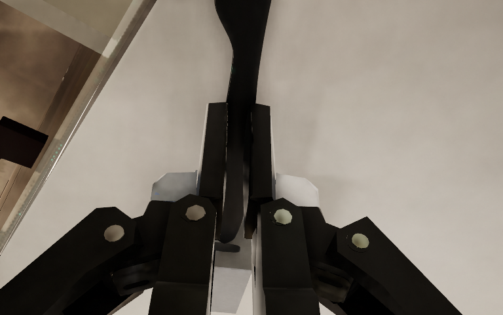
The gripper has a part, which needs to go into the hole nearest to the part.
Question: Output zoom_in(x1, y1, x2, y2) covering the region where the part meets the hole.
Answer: zoom_in(180, 170, 280, 270)
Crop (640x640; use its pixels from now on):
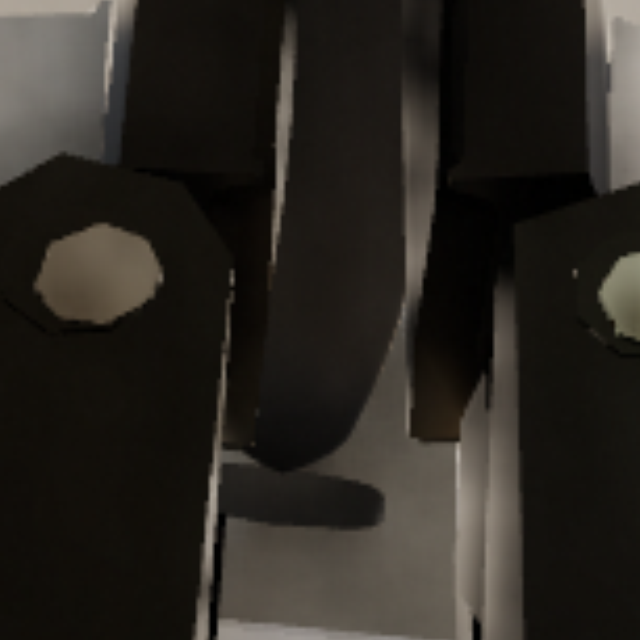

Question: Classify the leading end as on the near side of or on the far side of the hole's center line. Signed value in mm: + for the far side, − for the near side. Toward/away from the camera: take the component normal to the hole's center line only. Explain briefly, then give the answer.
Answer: Leading end at (283,456), hole at (276,495)
Gap along the axis ≈ 1.7 mm
Pushed straight in, it lands at (279,470)
Its miss has a component of 24.6 px to the far side
Scale that way ≈ 12.78 px/mm
Offset = 24.6 / 12.78 = 1.9 mm
So: 1.9
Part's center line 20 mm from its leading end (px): (303,266)
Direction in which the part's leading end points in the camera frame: [-0.10, 0.70, 0.70]
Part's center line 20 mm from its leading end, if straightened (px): (335,272)
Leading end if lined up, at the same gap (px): (280,481)
